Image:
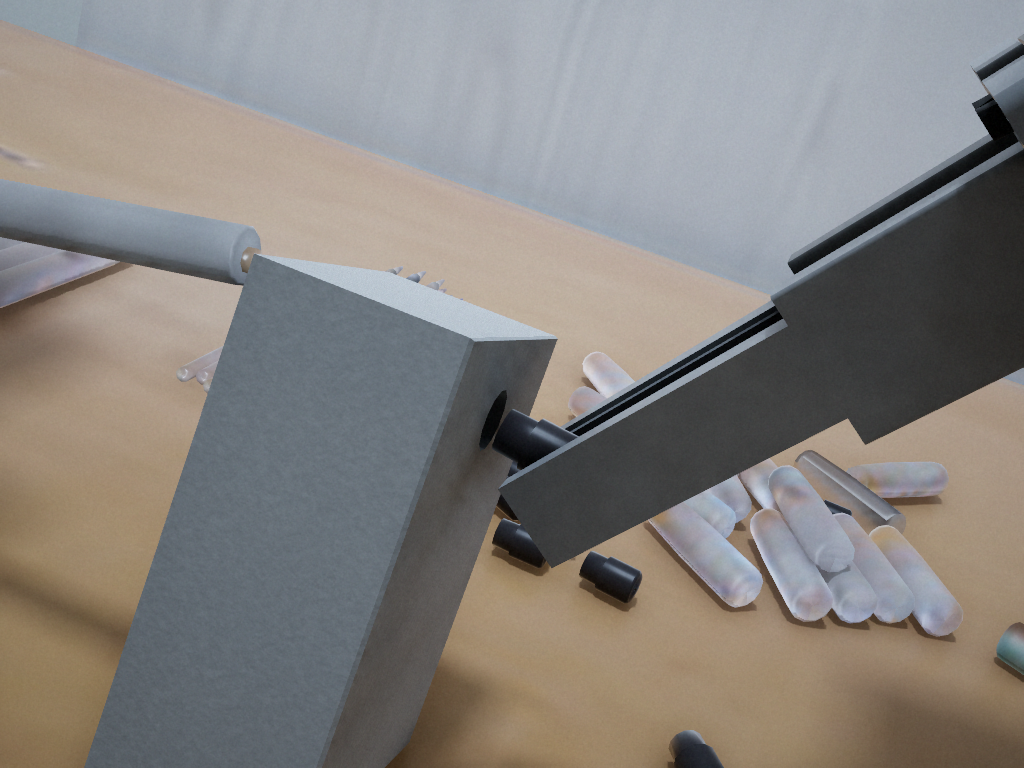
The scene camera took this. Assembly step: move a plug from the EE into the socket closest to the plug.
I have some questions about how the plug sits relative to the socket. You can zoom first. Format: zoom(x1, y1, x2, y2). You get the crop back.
zoom(450, 370, 580, 500)
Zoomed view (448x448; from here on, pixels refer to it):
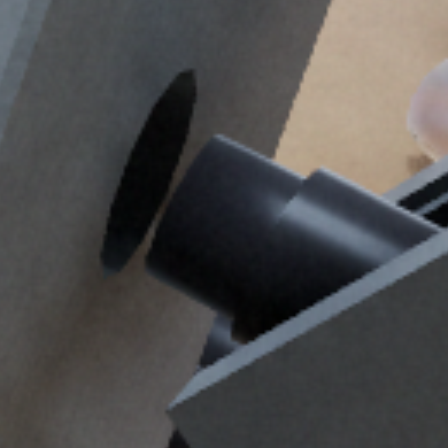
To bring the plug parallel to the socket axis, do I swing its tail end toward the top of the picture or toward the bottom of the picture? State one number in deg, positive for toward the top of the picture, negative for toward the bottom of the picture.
+5
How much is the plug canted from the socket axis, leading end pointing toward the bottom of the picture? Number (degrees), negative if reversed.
-5
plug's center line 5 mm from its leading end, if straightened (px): (291, 247)
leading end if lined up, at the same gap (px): (189, 189)
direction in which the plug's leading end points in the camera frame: [-0.88, -0.45, 0.16]
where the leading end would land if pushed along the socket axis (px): (142, 187)
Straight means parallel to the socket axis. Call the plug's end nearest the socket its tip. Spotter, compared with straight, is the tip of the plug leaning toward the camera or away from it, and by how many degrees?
Toward the camera, 3°
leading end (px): (182, 203)
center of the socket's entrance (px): (149, 173)
